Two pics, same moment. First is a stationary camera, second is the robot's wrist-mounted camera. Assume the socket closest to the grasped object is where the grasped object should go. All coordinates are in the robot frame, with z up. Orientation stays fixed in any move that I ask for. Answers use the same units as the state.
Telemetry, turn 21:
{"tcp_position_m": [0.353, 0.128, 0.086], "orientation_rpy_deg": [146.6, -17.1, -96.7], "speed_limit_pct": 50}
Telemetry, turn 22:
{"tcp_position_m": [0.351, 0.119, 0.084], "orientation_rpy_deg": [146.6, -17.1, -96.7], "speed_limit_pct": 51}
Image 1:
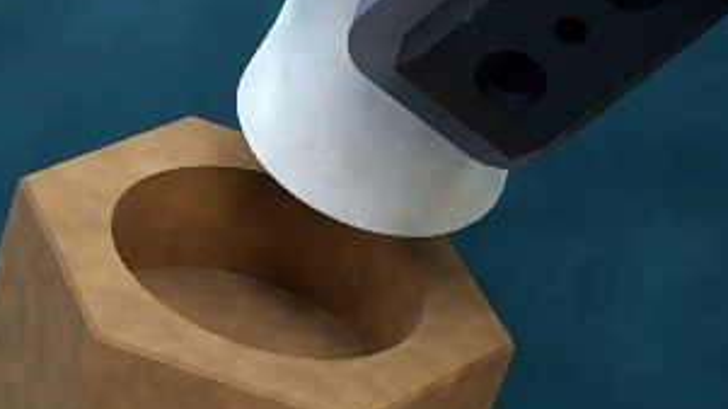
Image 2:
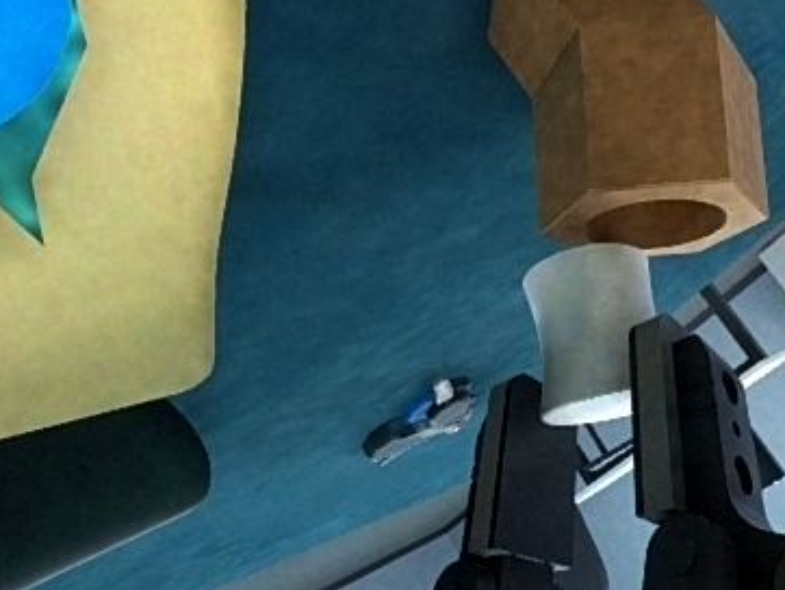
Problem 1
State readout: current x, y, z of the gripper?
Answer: [0.351, 0.119, 0.084]
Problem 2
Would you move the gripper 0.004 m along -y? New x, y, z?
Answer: [0.351, 0.115, 0.084]
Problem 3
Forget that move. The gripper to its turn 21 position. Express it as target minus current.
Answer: [0.002, 0.009, 0.002]
